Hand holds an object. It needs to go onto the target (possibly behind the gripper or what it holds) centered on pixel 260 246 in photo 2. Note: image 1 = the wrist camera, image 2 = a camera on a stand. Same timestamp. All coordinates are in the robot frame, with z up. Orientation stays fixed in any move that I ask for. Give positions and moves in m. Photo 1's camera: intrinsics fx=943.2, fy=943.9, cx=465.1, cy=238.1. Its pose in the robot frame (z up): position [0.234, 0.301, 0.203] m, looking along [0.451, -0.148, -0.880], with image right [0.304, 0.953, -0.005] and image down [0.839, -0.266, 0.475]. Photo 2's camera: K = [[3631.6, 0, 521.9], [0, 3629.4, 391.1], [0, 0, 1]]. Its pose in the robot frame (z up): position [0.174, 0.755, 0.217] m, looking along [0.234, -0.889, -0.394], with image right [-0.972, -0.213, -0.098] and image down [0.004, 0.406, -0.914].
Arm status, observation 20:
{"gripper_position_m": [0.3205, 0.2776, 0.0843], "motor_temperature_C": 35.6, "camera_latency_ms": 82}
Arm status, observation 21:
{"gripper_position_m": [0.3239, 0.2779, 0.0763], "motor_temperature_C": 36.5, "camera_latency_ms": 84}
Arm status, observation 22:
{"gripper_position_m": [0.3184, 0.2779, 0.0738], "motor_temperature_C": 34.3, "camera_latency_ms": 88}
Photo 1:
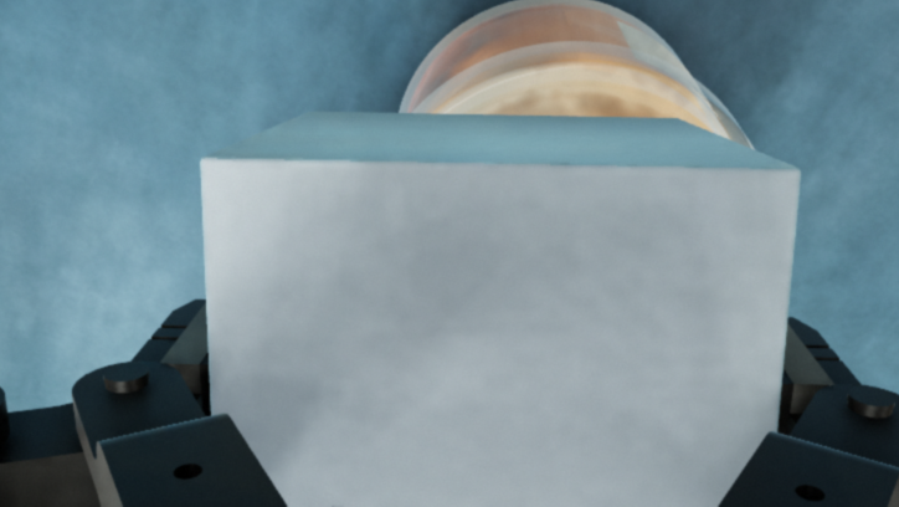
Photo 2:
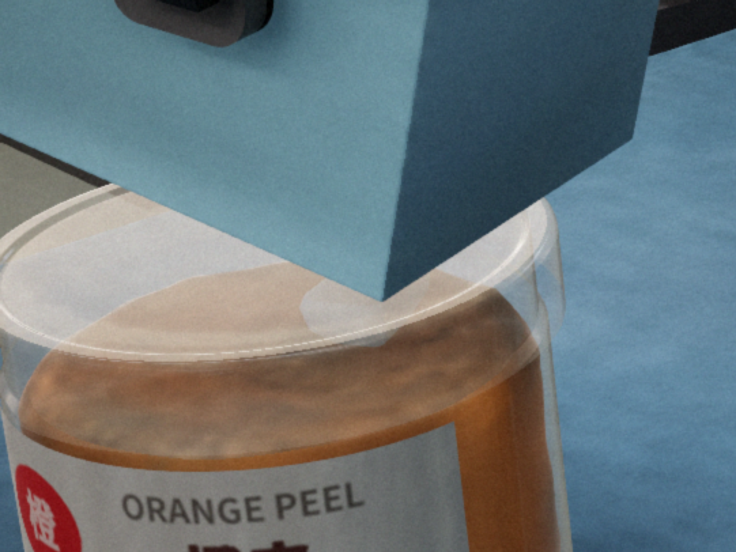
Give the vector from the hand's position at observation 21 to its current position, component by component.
[-0.0055, 0.0000, -0.0025]
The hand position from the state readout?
[0.3184, 0.2779, 0.0738]
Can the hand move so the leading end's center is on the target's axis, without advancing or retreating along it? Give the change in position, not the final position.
[0.0049, 0.0161, 0.0000]
